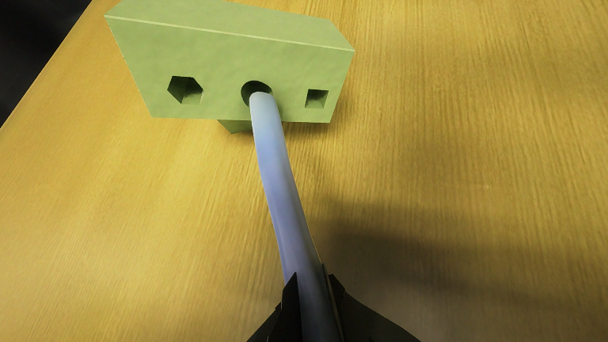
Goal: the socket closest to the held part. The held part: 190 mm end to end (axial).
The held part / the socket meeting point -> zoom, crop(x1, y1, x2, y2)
crop(190, 50, 320, 180)
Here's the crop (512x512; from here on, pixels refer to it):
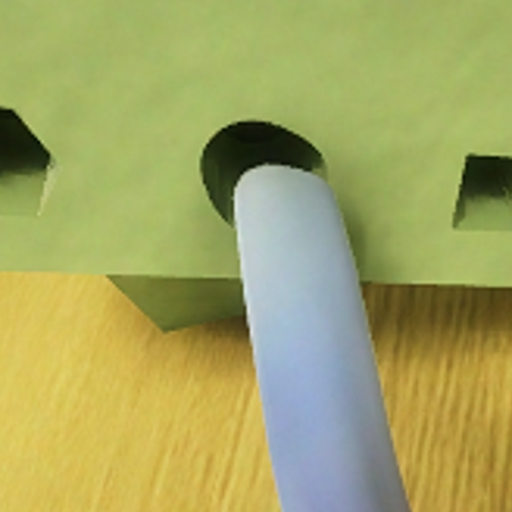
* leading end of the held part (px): [279, 196]
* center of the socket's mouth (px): [264, 180]
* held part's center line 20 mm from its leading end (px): [303, 300]
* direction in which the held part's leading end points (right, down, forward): [-0.26, -0.83, 0.50]
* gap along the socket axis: 1.5 mm
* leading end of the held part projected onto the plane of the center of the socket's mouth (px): [278, 190]
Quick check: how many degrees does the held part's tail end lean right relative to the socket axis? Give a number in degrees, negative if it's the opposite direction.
+4.4
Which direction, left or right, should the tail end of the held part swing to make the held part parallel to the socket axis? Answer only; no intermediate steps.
left
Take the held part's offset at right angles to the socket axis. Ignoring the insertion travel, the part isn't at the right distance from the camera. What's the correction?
Bring it closer to the camera.
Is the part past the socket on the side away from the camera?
Yes
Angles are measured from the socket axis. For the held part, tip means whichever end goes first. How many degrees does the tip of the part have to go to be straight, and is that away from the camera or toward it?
6.1°, away from the camera
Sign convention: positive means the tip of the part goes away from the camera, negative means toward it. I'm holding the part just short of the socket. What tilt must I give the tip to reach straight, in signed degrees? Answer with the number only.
6.1
